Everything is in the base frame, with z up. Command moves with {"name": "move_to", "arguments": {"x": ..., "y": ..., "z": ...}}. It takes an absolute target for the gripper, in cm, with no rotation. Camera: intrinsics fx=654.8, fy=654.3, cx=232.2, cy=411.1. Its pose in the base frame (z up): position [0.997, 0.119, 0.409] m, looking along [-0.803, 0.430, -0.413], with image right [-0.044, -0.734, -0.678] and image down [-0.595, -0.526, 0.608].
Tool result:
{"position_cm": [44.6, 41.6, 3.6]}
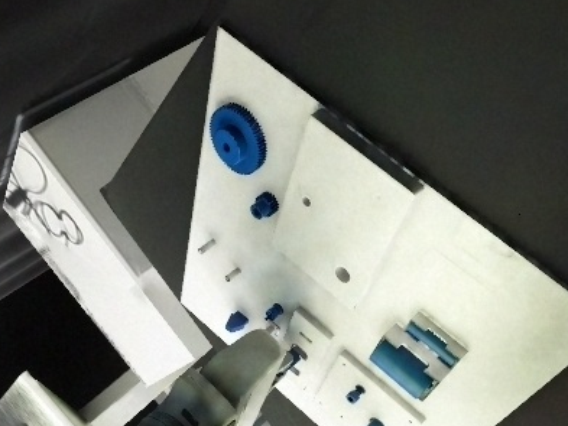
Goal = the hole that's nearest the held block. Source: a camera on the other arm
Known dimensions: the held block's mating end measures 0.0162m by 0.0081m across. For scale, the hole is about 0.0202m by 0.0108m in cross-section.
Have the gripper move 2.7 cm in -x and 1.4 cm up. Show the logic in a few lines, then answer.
Now at [44.6, 41.6, 3.6]
Move by [-2.7, 0.0, 1.4]
x: 44.6 - 2.7 = 41.9
y: 41.6 + 0.0 = 41.6
z: 3.6 + 1.4 = 5.0
Answer: {"name": "move_to", "arguments": {"x": 41.9, "y": 41.6, "z": 5.0}}
